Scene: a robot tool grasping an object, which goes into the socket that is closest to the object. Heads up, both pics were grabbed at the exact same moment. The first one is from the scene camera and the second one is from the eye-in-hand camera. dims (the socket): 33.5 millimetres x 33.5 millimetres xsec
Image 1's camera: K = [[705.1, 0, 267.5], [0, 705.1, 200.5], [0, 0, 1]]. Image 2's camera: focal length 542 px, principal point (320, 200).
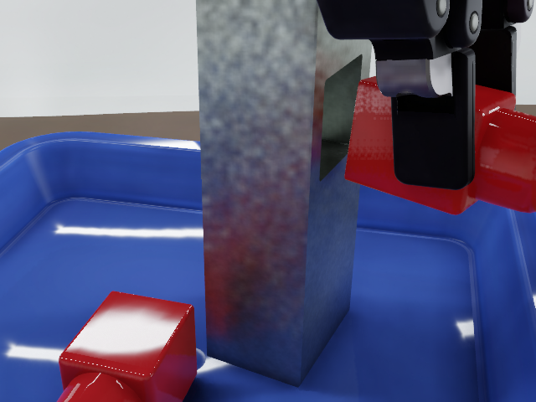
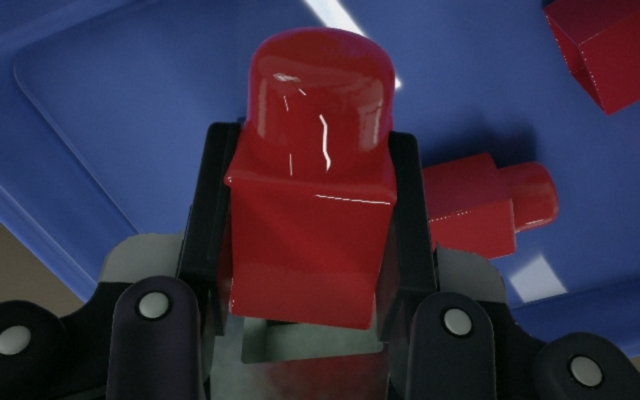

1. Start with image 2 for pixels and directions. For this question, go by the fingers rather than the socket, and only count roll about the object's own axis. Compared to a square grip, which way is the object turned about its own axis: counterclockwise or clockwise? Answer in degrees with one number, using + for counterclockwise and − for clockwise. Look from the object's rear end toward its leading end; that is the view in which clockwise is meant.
-5
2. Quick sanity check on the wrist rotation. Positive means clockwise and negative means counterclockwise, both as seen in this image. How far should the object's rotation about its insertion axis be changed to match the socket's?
-7°
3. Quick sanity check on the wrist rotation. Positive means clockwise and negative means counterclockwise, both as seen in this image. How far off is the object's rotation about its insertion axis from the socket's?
7°
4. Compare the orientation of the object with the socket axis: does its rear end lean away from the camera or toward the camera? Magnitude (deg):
0°
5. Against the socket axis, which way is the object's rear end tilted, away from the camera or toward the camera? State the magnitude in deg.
0°
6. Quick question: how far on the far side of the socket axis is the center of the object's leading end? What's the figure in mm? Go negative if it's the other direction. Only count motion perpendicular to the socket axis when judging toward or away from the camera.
-0.3
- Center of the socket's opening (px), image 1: (341, 116)
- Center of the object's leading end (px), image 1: (374, 122)
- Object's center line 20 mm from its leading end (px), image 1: (433, 138)
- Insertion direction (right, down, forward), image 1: [-0.90, -0.22, 0.38]
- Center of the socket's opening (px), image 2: (310, 301)
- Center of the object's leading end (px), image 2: (307, 271)
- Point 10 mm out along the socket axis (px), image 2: (305, 275)
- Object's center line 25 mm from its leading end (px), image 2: (313, 189)
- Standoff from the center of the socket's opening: 11.4 mm
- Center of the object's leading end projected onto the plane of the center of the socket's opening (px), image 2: (312, 301)
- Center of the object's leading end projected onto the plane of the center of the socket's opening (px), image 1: (341, 116)
